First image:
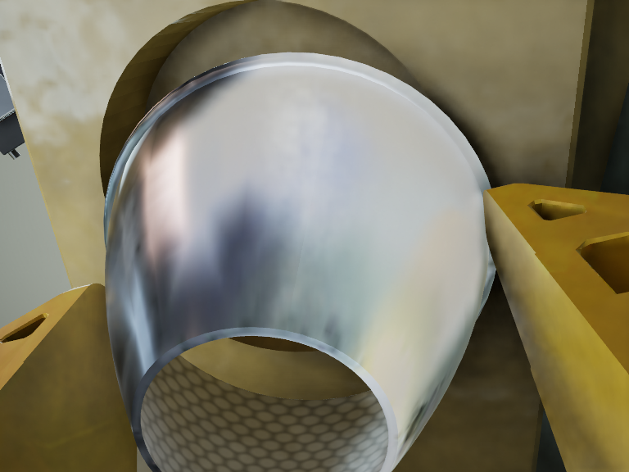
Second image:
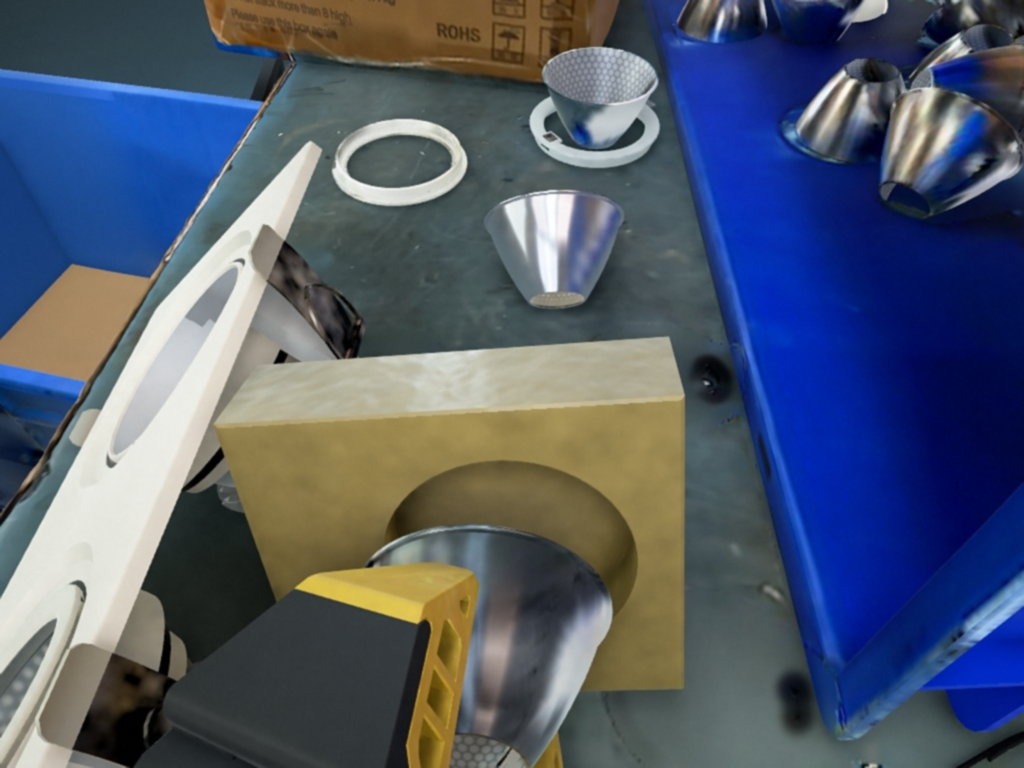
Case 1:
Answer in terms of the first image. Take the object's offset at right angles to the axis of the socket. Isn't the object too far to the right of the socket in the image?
Yes
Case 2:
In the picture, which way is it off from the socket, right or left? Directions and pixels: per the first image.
right
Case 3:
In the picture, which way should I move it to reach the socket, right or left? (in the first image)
left
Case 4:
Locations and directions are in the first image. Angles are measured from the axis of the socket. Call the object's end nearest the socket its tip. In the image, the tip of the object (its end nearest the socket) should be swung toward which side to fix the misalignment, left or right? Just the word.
right
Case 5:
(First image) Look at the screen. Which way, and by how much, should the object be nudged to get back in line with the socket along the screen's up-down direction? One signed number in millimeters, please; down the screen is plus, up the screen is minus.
-7.3 mm
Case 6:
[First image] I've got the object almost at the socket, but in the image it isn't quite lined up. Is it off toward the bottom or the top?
bottom
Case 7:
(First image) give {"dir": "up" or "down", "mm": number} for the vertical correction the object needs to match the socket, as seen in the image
{"dir": "up", "mm": 7.3}
